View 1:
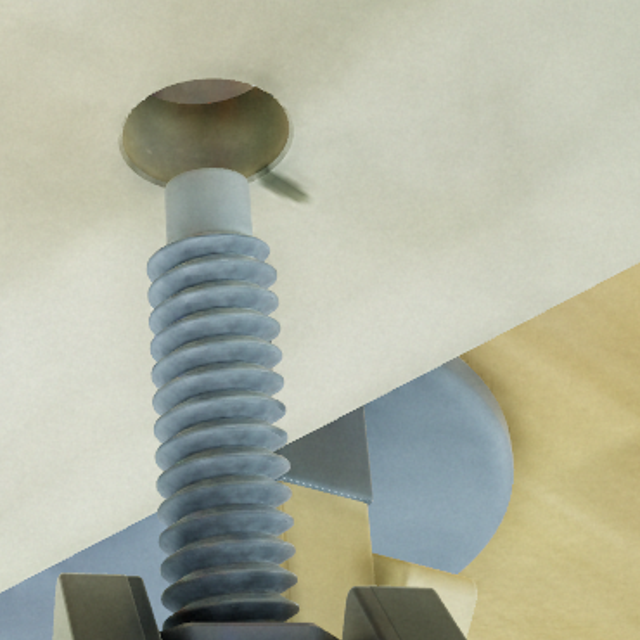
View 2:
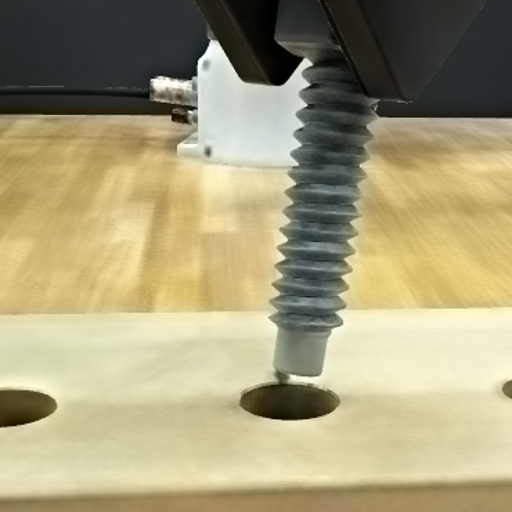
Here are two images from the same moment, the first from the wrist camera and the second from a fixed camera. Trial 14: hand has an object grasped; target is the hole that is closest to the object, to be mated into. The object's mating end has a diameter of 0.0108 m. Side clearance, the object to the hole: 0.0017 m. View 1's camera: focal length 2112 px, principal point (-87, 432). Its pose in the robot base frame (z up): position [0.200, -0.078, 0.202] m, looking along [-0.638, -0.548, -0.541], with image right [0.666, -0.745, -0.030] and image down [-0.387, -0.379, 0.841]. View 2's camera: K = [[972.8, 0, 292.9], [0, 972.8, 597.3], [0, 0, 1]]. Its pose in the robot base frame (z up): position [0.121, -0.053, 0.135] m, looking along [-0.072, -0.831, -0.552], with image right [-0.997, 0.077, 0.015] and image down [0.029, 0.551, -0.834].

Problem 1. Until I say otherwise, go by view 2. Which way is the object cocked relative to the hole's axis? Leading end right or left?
Left

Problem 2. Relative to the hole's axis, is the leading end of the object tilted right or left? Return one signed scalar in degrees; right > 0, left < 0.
-8

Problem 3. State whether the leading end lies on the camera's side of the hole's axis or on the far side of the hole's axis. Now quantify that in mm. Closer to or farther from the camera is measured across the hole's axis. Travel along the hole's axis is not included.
Far side, 1.4 mm

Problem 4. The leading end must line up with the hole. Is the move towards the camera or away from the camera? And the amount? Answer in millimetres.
Towards, 1.4 mm

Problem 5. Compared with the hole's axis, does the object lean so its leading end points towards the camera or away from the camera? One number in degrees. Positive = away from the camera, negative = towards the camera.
-12

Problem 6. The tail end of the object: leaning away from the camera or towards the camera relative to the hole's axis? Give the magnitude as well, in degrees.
Away, 12 degrees
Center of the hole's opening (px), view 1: (205, 137)
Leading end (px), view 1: (206, 183)
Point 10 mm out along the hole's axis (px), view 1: (210, 227)
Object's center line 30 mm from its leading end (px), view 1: (225, 515)
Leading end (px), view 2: (296, 372)
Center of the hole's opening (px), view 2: (288, 400)
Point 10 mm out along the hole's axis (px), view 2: (289, 333)
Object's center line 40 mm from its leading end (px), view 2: (344, 66)
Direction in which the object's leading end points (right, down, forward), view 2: [-0.16, 0.92, 0.37]
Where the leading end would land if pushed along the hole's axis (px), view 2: (296, 396)
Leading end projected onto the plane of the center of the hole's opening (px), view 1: (204, 150)

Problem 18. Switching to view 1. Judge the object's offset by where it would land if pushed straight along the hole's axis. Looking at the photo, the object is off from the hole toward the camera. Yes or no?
No
